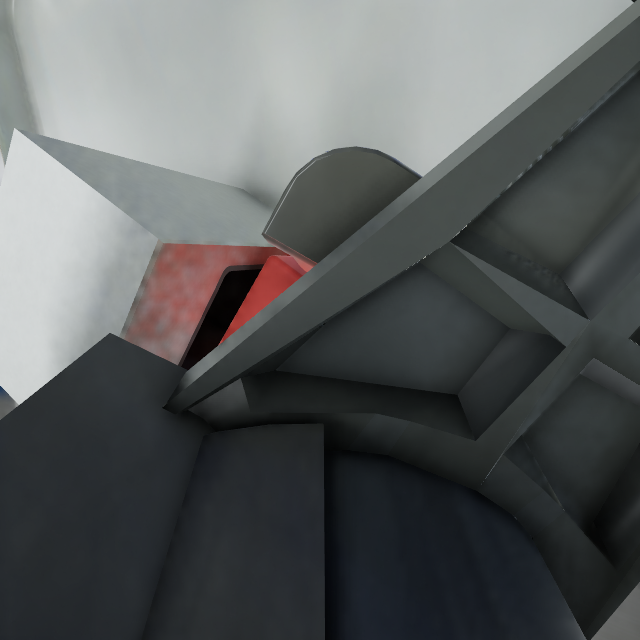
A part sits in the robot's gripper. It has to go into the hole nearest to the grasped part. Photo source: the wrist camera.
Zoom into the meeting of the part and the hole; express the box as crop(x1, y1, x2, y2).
crop(130, 140, 430, 440)
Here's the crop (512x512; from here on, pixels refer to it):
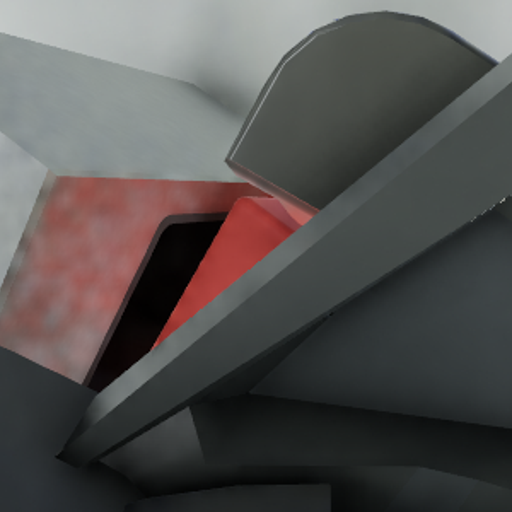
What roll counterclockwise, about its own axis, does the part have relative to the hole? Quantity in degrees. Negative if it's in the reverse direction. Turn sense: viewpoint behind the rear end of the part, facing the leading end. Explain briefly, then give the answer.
Across its leading end, its midline runs from (194, 346) to (284, 195)
Matched to the hole, that would run from (196, 346) to (283, 194)
So it's rolled about 2° clockwise
Final answer: -2
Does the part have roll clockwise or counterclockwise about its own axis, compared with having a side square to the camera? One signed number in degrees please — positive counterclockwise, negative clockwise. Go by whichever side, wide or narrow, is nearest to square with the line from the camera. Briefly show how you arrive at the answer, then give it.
Across its leading end, its midline runs from (194, 346) to (284, 195)
Square to the camera, that would run from (179, 348) to (294, 200)
So it's rolled about 21° counterclockwise
Final answer: 21
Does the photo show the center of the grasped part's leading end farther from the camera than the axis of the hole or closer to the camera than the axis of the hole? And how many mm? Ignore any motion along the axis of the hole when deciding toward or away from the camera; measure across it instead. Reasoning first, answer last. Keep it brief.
Leading end at (237, 274), hole at (187, 303)
Gap along the axis ≈ 2.8 mm
Pushed straight in, it lands at (226, 265)
Its miss has a component of 7.7 px farther from the camera
Scale that way ≈ 2.05 px/mm
Offset = 7.7 / 2.05 = 3.8 mm
Final answer: Farther, 3.8 mm
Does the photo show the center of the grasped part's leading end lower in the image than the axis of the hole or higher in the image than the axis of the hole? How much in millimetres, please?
Higher, 10.1 mm
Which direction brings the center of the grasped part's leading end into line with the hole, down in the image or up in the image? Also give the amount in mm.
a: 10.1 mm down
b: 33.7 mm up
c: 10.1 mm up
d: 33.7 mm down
a
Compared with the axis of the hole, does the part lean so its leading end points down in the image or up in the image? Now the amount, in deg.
Up, 1°
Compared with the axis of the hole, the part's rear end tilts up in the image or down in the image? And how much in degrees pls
Down, 1°
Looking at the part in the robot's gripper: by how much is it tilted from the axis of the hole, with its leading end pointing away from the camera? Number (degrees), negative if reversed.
-2
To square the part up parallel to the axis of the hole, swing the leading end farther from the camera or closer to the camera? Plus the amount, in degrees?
Farther, 2°
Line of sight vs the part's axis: 71°
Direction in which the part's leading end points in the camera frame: [-0.78, -0.59, 0.21]
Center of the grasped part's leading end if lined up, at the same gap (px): (198, 311)
